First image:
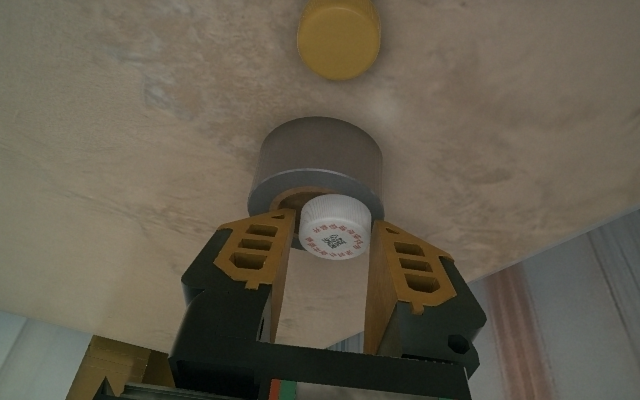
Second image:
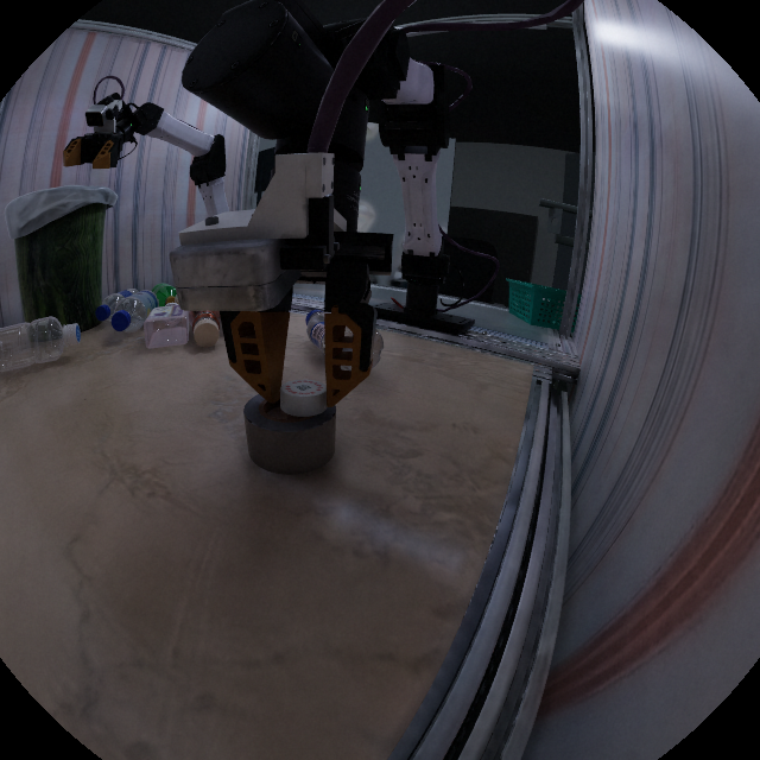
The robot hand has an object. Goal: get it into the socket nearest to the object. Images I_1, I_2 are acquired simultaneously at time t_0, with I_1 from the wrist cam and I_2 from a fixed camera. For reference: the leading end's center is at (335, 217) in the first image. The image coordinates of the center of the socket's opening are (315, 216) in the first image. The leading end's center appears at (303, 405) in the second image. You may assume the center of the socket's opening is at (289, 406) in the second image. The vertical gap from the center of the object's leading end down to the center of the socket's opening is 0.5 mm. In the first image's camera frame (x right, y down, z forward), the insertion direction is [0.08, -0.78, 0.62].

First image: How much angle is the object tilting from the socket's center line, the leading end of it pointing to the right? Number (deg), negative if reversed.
0
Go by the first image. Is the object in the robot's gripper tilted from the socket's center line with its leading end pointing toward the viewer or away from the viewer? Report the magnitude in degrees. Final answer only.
2 deg away
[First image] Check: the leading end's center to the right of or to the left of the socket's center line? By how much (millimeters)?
9.0 mm right
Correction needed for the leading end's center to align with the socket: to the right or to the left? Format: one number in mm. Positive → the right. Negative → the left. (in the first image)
-9.0
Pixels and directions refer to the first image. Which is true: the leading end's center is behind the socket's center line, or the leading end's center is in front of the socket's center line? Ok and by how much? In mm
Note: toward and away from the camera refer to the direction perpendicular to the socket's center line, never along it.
1.8 mm in front
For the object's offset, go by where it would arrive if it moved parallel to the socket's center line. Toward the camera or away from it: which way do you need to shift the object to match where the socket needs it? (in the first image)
Away
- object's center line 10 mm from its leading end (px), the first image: (334, 235)
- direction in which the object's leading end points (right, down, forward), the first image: [0.09, -0.76, 0.65]
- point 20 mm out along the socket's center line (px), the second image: (288, 377)
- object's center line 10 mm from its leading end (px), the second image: (303, 391)
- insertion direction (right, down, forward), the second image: [-0.09, 0.92, 0.38]
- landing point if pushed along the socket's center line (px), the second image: (303, 406)
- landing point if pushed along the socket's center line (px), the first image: (336, 216)
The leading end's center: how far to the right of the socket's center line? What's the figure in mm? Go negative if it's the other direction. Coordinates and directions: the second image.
9.2
